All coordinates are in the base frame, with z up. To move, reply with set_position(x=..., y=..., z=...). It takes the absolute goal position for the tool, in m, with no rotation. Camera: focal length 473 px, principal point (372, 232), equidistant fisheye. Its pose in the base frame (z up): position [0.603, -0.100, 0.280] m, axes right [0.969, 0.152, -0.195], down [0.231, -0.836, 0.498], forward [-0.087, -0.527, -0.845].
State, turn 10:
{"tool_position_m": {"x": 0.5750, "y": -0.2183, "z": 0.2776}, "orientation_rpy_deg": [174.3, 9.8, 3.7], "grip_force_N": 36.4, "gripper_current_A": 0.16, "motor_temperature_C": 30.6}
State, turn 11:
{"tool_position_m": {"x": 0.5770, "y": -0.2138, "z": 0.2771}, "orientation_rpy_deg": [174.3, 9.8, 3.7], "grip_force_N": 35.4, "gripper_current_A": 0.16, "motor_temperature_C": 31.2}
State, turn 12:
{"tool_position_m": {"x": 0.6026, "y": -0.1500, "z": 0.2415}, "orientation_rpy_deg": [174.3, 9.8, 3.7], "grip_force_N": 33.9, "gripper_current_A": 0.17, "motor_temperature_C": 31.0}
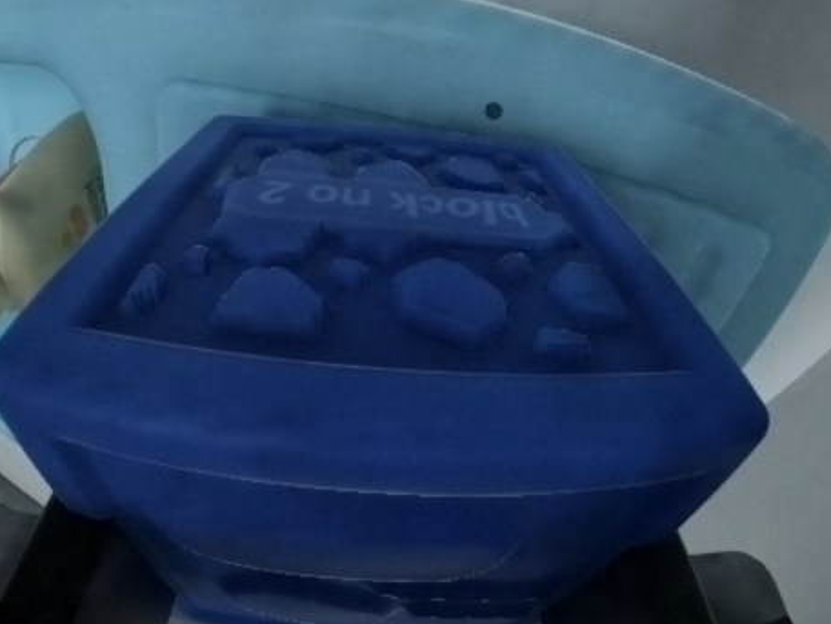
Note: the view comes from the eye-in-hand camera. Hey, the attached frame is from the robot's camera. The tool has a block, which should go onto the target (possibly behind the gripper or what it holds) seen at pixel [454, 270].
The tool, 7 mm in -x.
set_position(x=0.5956, y=-0.1500, z=0.2415)

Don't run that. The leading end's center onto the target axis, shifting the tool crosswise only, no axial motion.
set_position(x=0.6163, y=-0.1509, z=0.2415)

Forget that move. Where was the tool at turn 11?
{"x": 0.5770, "y": -0.2138, "z": 0.2771}
